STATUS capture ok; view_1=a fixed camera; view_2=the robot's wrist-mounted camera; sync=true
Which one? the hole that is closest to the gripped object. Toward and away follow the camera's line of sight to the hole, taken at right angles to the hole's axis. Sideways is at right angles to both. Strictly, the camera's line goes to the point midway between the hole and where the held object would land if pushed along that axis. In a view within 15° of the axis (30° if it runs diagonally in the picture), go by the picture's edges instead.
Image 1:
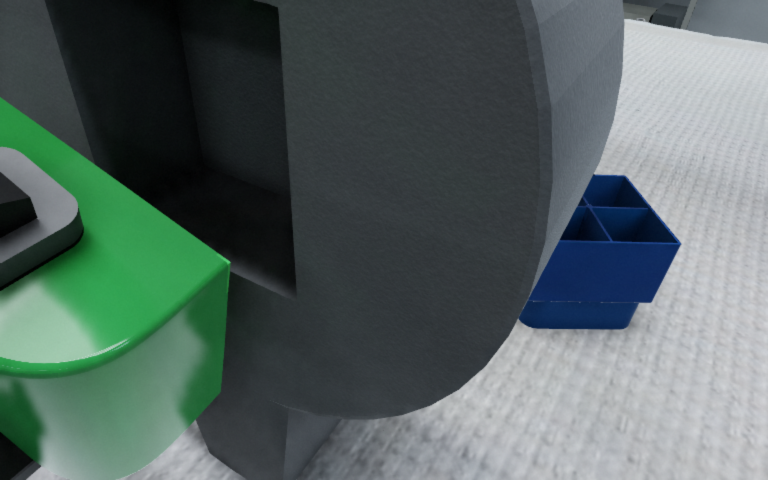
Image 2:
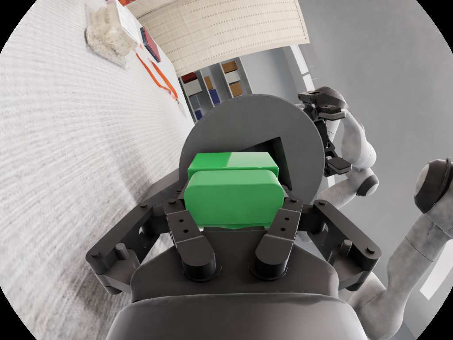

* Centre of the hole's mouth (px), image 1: (171, 138)
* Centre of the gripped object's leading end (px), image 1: (120, 263)
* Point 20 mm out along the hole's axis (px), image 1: (89, 175)
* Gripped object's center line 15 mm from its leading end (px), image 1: (63, 305)
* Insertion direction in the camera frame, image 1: [0.50, -0.49, 0.71]
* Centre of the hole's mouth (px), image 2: (259, 175)
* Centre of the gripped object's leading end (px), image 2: (233, 185)
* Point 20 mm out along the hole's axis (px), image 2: (265, 183)
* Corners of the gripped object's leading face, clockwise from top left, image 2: (196, 153), (268, 151), (264, 212), (202, 213)
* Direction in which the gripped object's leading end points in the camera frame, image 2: [0.01, -0.37, 0.93]
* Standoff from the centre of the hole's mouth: 15.2 mm
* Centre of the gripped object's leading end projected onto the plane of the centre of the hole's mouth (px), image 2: (231, 179)
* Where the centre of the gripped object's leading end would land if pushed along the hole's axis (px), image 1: (170, 232)
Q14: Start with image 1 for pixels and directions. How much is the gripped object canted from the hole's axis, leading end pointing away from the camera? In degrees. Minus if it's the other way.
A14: -4
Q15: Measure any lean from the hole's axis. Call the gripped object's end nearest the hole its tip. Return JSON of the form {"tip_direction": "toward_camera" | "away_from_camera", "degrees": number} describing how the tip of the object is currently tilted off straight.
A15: {"tip_direction": "toward_camera", "degrees": 4}
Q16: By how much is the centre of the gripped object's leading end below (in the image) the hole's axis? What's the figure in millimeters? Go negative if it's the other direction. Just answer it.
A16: 18.7
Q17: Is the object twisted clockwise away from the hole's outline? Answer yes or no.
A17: Yes
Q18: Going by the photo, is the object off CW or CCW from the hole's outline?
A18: It's off 18° CW.
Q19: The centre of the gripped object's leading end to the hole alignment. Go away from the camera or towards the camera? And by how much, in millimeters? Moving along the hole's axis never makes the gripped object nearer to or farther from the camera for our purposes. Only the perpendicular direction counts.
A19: 22.7 mm towards
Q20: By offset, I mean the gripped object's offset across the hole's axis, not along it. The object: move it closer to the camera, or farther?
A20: Closer
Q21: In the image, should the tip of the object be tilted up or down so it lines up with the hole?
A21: down
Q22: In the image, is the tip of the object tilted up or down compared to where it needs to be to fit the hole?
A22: up
